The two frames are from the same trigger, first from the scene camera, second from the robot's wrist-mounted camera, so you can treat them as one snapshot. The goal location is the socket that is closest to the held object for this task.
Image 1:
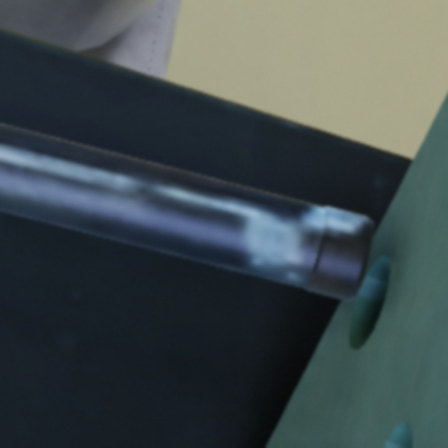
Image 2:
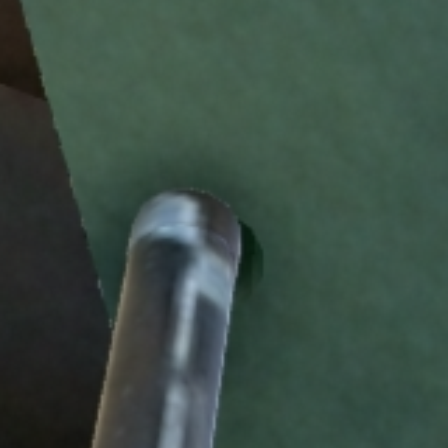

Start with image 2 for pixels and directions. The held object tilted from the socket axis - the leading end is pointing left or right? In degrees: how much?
2° right
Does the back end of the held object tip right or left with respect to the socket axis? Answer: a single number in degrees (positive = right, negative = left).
-2
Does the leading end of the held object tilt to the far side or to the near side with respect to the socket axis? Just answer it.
near side
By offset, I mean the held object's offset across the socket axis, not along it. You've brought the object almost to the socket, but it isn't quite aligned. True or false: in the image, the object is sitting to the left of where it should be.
True
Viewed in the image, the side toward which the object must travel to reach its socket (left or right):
Right
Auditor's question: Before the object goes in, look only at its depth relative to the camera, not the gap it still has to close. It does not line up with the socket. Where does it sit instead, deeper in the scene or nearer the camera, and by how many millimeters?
Nearer the camera, 5 mm
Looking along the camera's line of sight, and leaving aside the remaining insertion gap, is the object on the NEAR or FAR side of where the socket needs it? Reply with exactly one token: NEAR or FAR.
NEAR
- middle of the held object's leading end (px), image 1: (363, 260)
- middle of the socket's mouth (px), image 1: (369, 303)
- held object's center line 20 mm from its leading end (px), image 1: (213, 221)
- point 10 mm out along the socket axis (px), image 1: (298, 279)
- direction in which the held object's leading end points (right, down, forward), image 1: [0.96, 0.25, 0.15]
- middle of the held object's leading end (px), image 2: (187, 229)
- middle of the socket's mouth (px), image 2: (202, 262)
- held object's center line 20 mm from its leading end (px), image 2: (168, 350)
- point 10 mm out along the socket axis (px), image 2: (197, 309)
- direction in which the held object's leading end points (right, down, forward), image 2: [0.12, -0.60, 0.79]
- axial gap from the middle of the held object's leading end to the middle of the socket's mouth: 3 mm
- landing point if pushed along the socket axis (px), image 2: (189, 214)
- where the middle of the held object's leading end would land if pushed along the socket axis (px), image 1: (387, 268)
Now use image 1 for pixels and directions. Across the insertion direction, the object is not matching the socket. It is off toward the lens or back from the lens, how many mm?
Toward the lens, 3 mm.
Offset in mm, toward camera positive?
3 mm
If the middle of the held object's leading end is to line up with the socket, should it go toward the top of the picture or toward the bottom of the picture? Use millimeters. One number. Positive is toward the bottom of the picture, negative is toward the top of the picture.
5
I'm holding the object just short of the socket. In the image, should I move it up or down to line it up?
down
